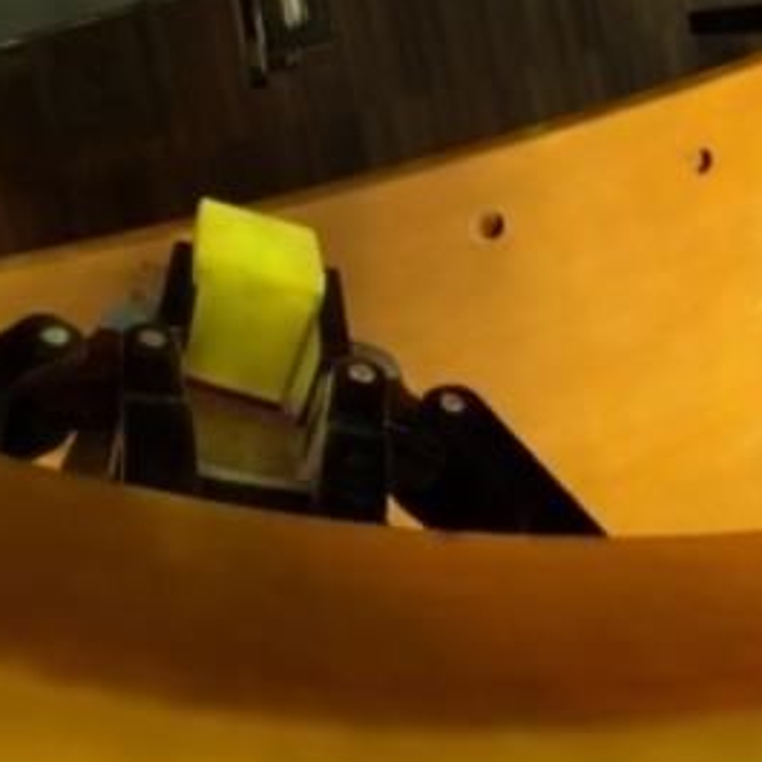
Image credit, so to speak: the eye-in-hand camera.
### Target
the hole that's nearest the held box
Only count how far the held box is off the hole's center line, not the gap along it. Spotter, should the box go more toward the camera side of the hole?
No
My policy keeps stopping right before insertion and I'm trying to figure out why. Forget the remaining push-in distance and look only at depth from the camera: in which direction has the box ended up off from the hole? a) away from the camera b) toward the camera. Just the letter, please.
b
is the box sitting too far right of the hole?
no
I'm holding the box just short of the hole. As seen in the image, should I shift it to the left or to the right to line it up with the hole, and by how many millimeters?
To the right, 4 mm
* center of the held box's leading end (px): (228, 352)
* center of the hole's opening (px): (240, 362)
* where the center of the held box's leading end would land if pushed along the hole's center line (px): (224, 367)
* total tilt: 0 degrees
